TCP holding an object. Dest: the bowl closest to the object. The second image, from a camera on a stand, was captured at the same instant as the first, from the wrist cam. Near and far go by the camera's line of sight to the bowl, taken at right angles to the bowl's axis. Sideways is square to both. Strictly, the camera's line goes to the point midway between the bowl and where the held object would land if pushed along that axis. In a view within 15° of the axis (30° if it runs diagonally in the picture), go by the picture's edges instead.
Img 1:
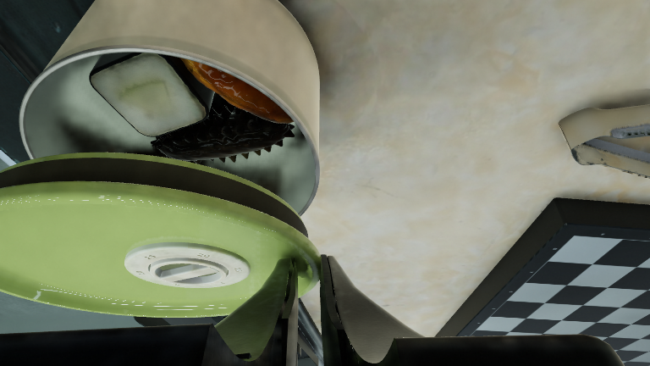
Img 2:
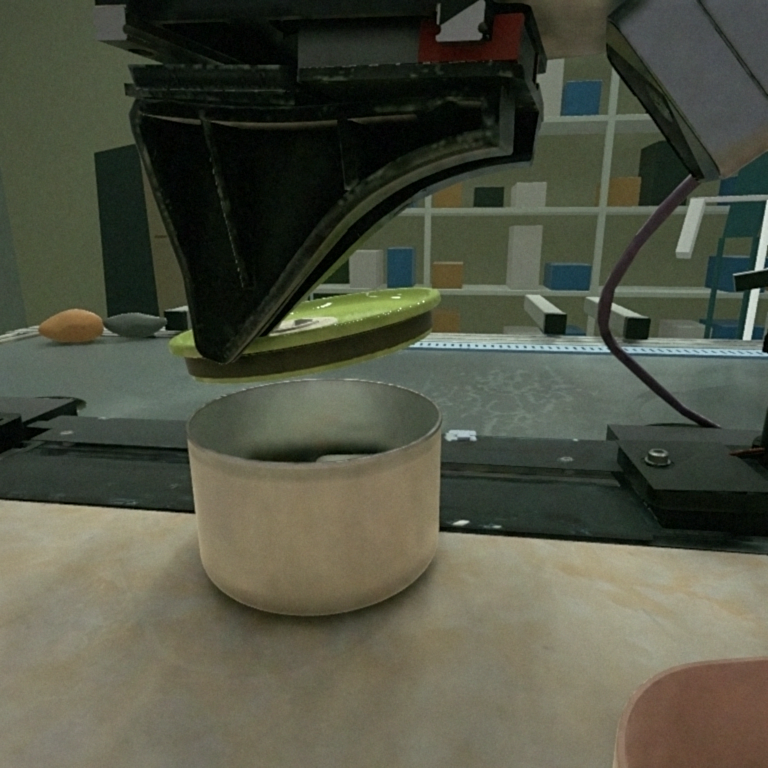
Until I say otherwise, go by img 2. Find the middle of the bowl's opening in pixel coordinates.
[317, 414]

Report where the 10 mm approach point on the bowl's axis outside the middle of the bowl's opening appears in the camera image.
[316, 393]

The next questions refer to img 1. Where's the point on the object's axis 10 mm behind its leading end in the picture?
[155, 261]

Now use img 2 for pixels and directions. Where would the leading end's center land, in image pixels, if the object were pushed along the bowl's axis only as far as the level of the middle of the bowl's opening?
[316, 413]

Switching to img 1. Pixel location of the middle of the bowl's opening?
[180, 171]

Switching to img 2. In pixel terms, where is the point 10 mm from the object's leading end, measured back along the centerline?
[309, 326]

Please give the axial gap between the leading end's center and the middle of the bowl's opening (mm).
30.8

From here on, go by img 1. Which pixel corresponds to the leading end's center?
[160, 235]

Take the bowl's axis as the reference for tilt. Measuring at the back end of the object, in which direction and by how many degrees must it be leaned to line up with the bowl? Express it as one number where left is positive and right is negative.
+7°

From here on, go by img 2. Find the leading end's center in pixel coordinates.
[313, 348]

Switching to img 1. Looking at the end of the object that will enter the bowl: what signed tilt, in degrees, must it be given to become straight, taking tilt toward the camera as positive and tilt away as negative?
-7°

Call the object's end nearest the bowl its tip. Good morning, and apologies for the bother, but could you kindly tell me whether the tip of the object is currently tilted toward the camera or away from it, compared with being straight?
Toward

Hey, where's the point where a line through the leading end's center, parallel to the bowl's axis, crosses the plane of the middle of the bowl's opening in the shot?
[180, 172]
